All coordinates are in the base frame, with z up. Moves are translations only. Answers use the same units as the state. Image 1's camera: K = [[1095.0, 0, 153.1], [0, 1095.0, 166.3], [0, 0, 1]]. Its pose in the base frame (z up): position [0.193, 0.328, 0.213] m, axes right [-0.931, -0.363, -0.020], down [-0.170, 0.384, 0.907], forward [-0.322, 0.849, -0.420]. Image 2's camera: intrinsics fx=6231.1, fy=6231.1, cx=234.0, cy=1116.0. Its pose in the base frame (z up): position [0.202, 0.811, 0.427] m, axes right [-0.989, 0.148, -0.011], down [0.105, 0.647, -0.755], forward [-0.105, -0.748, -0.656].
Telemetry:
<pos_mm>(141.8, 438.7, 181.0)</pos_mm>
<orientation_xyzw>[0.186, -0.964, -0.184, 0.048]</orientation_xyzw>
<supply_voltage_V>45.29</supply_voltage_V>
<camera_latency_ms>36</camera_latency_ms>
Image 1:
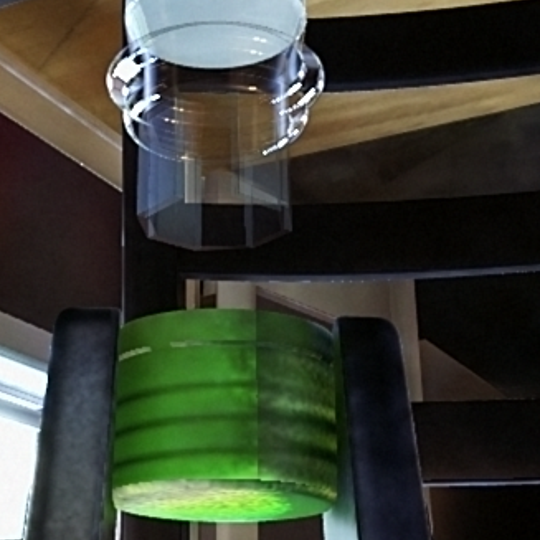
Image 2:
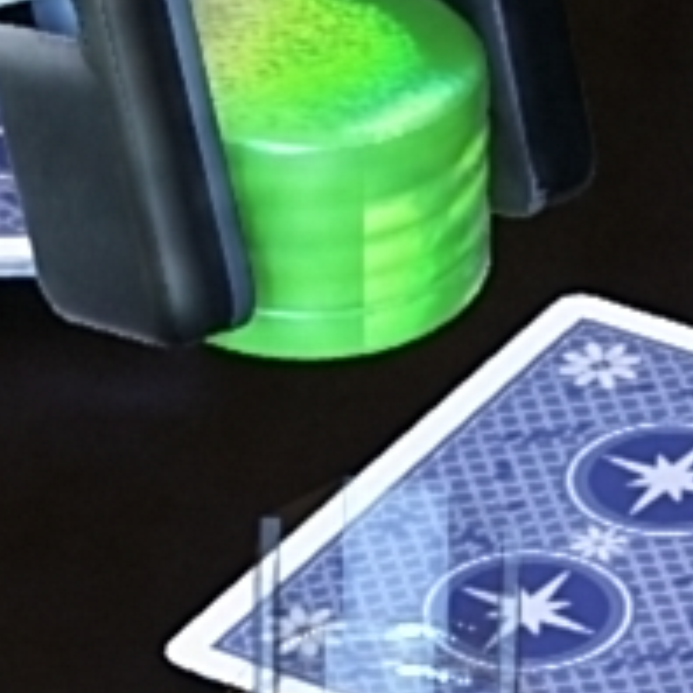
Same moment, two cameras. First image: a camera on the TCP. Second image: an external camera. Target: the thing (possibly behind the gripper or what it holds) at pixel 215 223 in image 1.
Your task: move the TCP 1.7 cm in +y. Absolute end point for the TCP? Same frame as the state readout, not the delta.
(141.8, 455.7, 181.0)
